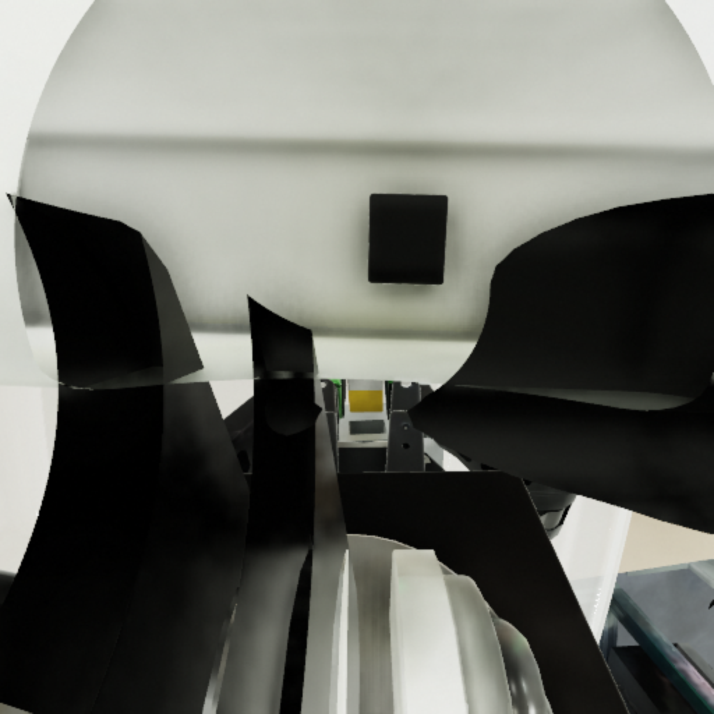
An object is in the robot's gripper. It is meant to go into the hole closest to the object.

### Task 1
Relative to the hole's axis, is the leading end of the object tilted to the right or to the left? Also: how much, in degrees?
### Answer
0°
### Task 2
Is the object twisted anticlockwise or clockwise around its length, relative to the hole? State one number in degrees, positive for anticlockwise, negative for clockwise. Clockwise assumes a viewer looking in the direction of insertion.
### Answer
-5
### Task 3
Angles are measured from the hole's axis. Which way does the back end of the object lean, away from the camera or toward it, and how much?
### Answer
Away from the camera, 5 degrees.
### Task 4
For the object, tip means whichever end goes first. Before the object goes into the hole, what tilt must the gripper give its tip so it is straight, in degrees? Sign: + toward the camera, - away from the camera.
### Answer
-5°
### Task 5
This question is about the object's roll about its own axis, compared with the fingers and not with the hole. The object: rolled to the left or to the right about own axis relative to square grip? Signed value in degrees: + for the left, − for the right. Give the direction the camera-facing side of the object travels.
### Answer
1
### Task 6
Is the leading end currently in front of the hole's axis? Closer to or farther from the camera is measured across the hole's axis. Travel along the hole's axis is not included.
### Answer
No
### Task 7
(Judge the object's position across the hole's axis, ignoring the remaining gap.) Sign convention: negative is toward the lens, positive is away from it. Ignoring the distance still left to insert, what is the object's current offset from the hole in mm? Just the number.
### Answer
6
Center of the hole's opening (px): (367, 426)
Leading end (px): (366, 412)
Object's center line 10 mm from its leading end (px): (366, 394)
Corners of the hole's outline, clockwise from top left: (348, 420), (383, 419), (387, 433), (349, 434)
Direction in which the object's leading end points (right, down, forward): [0.02, 0.99, 0.12]
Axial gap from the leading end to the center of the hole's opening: 6 mm
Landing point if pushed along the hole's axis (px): (366, 422)
